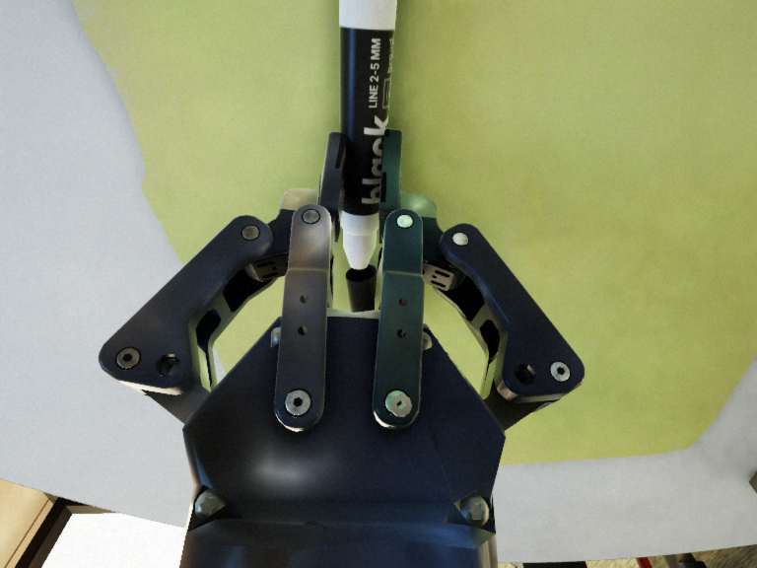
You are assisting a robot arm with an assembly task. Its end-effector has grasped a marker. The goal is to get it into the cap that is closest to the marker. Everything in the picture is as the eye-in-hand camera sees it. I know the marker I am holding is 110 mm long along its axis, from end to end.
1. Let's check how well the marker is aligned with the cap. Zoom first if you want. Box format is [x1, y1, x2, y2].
[270, 140, 450, 320]
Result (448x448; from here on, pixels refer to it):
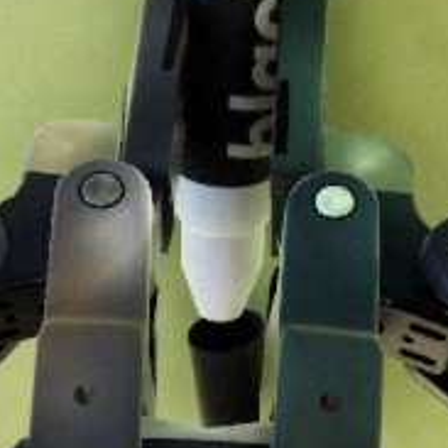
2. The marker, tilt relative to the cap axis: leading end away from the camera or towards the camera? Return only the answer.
Away
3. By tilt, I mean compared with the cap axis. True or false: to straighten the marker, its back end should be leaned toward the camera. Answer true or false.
false
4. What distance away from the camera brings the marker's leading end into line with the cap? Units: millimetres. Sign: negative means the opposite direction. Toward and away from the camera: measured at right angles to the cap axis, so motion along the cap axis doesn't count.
2.1
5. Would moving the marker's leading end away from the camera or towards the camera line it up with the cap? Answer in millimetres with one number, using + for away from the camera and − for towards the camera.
2.1
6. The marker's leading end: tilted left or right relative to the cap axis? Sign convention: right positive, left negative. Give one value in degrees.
-13
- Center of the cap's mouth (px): (226, 330)
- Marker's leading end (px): (220, 309)
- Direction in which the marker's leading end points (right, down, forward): [-0.06, 0.82, 0.57]
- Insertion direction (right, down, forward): [0.17, 0.82, 0.55]
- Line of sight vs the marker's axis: 58 deg
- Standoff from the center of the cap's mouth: 6.0 mm
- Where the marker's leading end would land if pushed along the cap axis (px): (226, 336)
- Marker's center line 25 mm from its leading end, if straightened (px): (191, 185)
